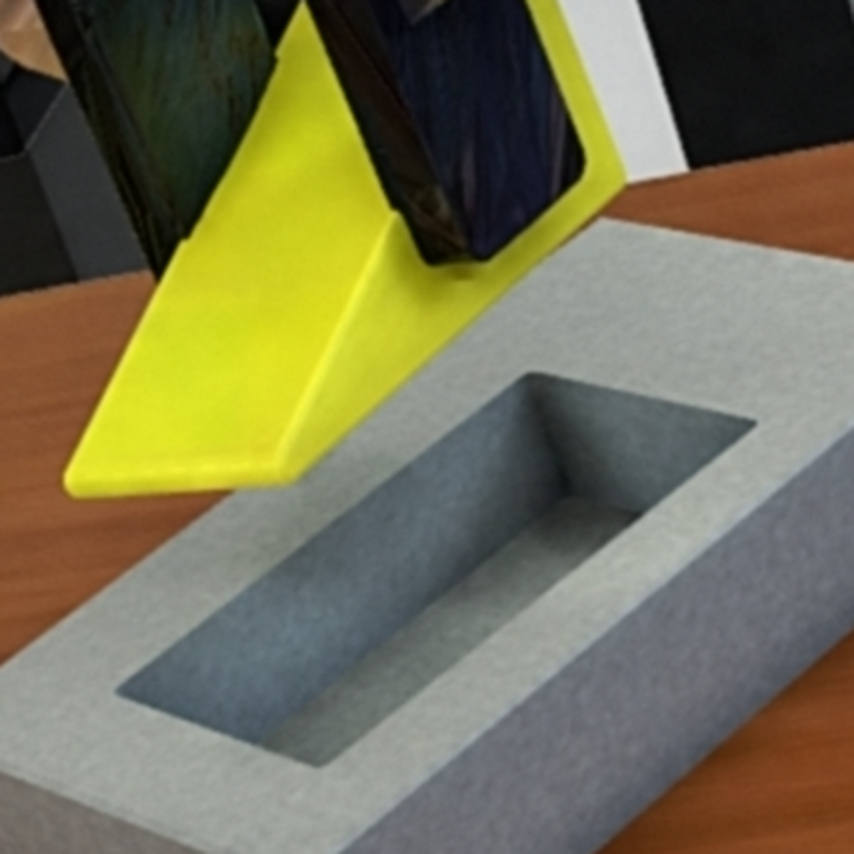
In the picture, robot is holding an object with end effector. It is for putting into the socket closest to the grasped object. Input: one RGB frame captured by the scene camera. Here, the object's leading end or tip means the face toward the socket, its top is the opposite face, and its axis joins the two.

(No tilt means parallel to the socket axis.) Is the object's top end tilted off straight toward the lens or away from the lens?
Away from the lens, 7 degrees.
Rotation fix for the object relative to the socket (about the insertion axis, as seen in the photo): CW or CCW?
CW
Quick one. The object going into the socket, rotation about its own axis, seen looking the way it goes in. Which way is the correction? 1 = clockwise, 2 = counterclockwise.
1
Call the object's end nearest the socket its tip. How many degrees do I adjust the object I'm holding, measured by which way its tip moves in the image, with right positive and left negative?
-4°
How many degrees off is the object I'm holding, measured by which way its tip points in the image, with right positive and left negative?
4°
